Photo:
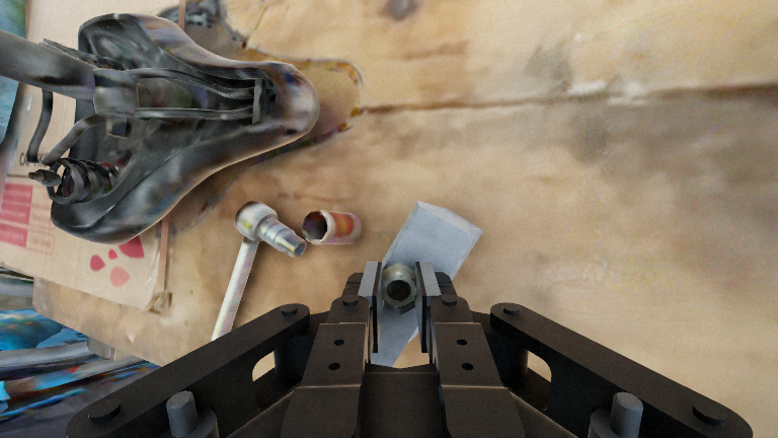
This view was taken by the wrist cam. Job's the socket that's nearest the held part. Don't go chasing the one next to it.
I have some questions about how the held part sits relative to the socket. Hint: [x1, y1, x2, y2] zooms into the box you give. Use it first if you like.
[320, 220, 440, 340]
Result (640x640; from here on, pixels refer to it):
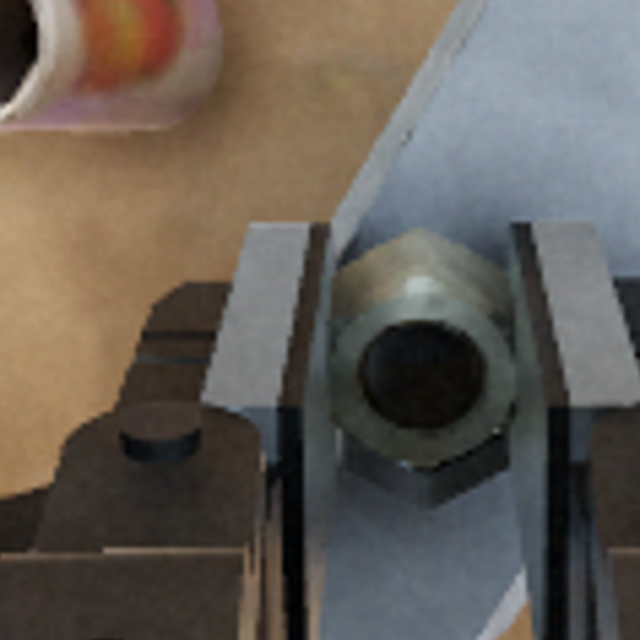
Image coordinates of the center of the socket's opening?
[427, 415]
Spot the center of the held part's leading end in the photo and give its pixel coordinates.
[420, 316]
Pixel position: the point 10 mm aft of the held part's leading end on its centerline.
[421, 373]
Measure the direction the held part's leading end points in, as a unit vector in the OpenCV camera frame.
[0.02, -0.28, 0.96]
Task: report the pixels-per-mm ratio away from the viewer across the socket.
10.7
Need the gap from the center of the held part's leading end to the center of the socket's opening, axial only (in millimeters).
3.9
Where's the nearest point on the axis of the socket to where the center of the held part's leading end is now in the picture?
[428, 435]
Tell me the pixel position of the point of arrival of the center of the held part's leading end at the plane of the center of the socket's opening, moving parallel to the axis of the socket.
[420, 298]
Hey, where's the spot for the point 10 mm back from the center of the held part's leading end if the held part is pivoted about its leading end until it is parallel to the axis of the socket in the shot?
[421, 365]
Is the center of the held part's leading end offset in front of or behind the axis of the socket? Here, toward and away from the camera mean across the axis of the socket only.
In front
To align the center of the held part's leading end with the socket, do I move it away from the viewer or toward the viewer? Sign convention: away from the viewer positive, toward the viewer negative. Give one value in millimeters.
10.8
